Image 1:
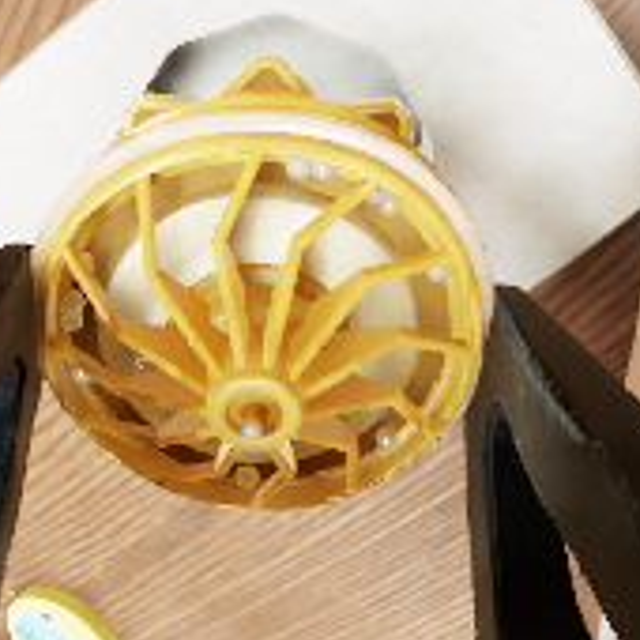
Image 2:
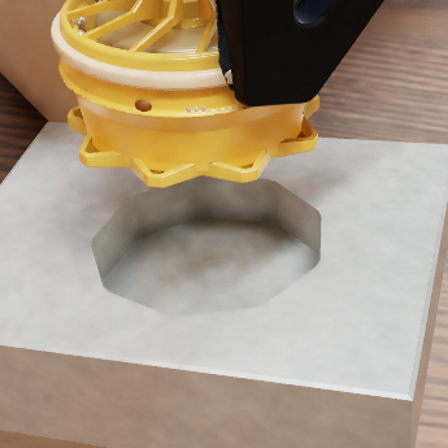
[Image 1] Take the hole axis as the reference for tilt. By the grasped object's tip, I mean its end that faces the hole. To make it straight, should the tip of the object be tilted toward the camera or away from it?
The tip should be tilted 3.8° away from the camera.
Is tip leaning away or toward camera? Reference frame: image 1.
toward
